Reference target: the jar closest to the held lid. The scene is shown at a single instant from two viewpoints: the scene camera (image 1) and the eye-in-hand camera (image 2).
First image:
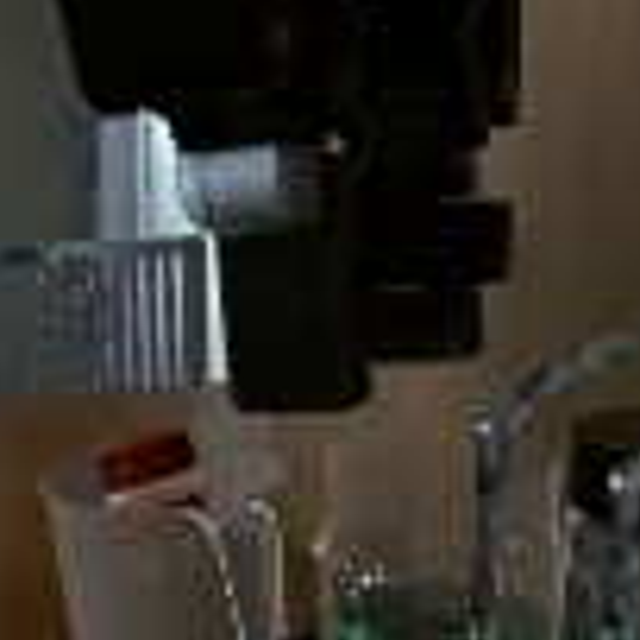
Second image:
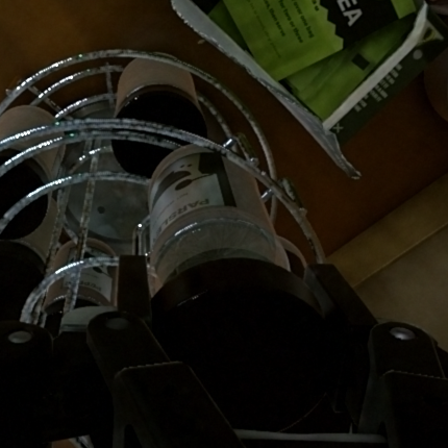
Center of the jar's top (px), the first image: x=442, y=533
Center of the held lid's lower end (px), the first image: x=378, y=272
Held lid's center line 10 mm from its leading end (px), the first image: x=379, y=211
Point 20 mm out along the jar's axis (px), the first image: x=444, y=420
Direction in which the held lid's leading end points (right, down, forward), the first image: [-0.03, 0.95, 0.30]
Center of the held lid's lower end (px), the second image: x=230, y=337
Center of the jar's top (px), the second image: x=219, y=283
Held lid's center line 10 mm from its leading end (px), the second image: x=235, y=363
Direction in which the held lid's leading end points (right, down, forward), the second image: [0.02, -0.49, 0.87]
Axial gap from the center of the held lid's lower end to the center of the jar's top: 4.46 cm
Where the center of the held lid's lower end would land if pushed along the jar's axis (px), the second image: x=213, y=251
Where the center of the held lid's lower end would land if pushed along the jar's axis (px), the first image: x=377, y=530
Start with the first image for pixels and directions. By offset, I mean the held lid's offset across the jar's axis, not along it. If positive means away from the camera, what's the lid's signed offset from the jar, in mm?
+1.3 mm
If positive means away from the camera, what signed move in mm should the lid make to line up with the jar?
-1.3 mm
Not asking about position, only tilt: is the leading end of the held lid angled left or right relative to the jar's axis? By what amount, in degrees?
Left, 1°
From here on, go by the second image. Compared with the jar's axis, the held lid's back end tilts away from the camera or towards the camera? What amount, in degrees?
Away, 1°
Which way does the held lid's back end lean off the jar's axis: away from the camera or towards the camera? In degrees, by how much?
Away, 1°
